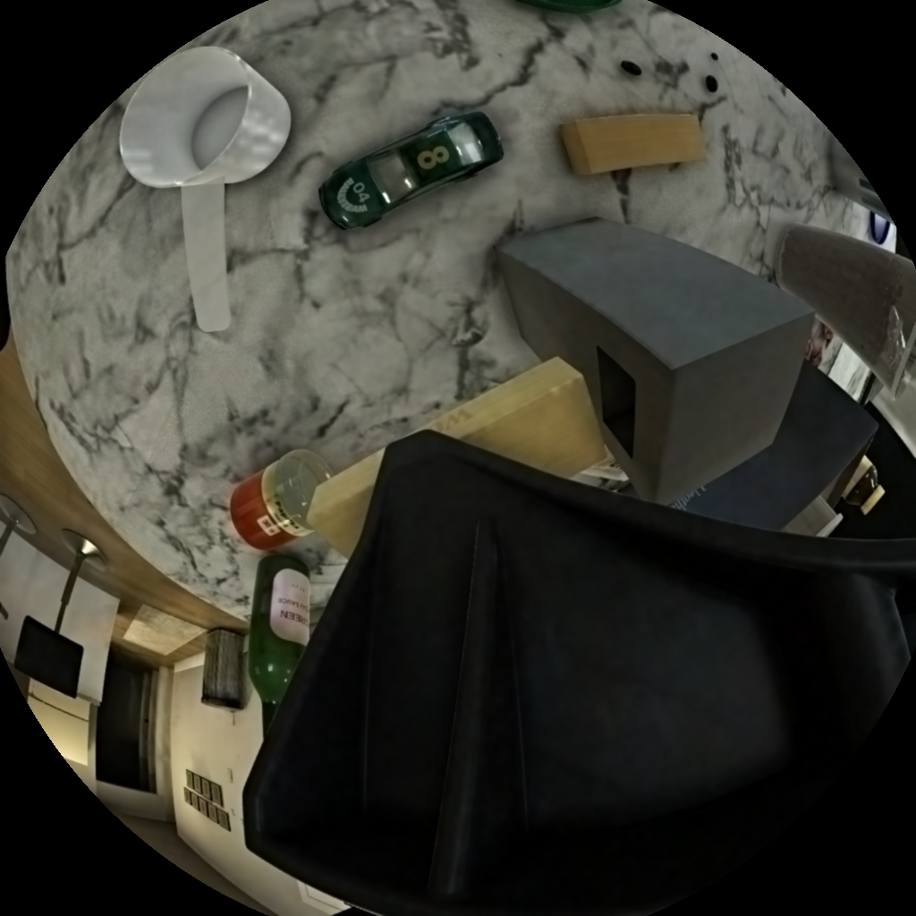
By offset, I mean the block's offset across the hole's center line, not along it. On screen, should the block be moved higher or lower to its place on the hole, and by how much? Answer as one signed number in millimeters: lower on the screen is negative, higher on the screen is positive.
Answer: -2.6 mm
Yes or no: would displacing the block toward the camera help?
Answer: No
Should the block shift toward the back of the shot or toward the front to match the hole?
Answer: Toward the back
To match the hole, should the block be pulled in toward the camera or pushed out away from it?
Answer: Pushed out
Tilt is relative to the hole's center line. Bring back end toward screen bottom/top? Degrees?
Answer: Toward screen top, 5°
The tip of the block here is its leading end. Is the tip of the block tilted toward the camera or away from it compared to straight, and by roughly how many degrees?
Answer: Toward the camera, 3°
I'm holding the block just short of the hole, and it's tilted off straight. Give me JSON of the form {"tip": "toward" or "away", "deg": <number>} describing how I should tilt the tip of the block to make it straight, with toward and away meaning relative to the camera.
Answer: {"tip": "away", "deg": 3}
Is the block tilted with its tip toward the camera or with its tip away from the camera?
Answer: It's tilted 3° with its tip toward the camera.
